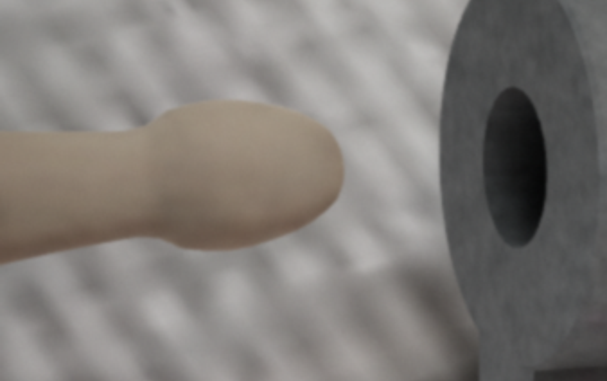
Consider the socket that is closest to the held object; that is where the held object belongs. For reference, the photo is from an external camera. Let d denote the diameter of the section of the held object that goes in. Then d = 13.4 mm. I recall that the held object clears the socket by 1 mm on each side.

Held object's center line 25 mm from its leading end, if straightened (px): [61, 169]
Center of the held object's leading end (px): [340, 163]
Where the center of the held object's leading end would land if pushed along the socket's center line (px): [528, 159]
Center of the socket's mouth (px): [514, 167]
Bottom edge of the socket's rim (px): [516, 248]
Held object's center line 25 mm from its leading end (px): [59, 190]
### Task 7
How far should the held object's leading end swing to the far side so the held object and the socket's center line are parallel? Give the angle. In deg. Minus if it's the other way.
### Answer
3.8
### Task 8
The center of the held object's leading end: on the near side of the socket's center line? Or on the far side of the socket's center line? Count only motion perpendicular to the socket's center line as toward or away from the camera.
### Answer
Near side
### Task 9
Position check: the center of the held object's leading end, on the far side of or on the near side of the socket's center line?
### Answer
Near side
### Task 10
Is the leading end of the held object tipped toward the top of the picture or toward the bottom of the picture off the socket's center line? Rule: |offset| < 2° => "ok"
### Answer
Up
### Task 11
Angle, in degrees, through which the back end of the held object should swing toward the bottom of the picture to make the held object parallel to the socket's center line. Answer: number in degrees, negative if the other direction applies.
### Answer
-4.1
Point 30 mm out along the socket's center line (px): [204, 175]
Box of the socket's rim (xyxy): [482, 86, 547, 247]
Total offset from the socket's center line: 4 mm
